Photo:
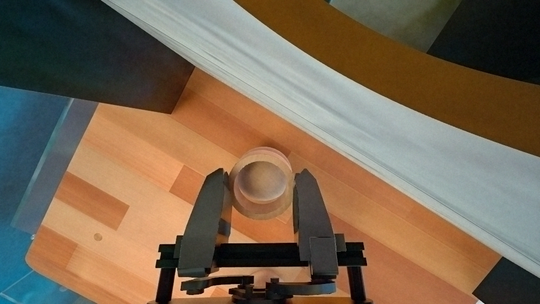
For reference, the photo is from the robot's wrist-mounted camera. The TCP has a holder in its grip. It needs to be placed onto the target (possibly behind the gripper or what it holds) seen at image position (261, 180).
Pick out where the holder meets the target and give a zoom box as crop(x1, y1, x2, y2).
crop(200, 120, 300, 220)
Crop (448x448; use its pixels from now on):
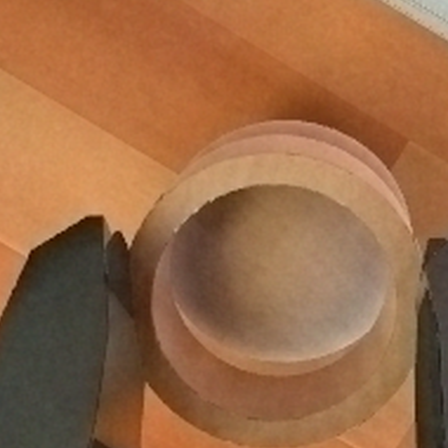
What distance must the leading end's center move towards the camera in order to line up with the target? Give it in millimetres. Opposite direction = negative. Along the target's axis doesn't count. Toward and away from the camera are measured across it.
-0.2
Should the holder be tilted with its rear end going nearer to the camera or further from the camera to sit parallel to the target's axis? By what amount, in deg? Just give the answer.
0°
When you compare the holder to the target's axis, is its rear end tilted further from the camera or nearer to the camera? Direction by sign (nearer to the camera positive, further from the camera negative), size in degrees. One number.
0
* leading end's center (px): (279, 271)
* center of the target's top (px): (277, 270)
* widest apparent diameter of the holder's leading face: 277 px
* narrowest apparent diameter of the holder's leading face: 267 px
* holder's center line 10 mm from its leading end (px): (276, 292)
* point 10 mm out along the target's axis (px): (274, 290)
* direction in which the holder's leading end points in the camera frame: [0.01, -0.15, 0.99]
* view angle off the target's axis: 16°
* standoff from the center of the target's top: 1.1 mm
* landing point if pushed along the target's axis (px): (279, 269)
